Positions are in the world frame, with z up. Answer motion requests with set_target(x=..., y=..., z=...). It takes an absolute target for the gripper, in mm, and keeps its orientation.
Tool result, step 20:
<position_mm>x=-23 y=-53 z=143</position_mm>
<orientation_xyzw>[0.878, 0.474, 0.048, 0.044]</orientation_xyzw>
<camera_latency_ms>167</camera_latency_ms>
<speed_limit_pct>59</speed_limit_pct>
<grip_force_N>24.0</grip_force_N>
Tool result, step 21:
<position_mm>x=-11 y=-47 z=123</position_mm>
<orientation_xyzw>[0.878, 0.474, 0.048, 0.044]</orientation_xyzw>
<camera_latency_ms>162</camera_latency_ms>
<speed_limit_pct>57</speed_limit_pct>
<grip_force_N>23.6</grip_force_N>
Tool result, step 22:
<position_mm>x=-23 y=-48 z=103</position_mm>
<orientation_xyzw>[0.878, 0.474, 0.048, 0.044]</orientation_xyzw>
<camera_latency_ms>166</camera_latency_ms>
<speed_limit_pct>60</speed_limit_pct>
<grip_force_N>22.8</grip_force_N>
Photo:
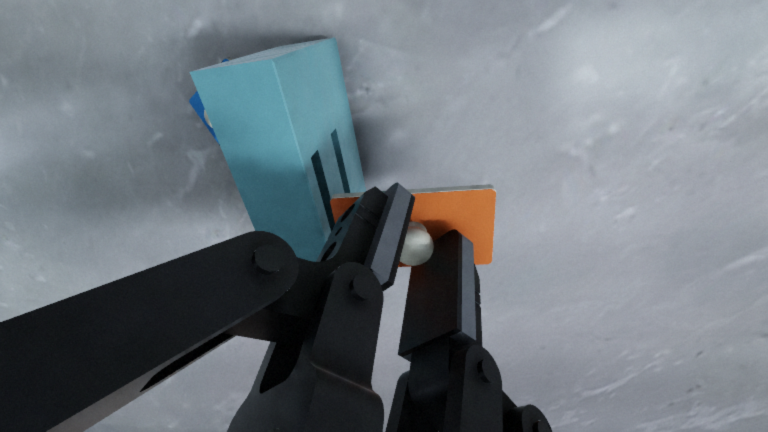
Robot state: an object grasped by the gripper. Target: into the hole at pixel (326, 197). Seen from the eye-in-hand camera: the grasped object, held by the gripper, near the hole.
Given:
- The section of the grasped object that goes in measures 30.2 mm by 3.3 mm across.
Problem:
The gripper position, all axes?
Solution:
x=-23 y=-48 z=103
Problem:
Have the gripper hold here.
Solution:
set_target(x=-23, y=-48, z=103)
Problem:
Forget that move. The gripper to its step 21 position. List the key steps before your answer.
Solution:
Now at x=-23 y=-48 z=103
Move by x=12 y=1 z=20
x: -23 + 12 = -11
y: -48 + 1 = -47
z: 103 + 20 = 123
Answer: set_target(x=-11, y=-47, z=123)
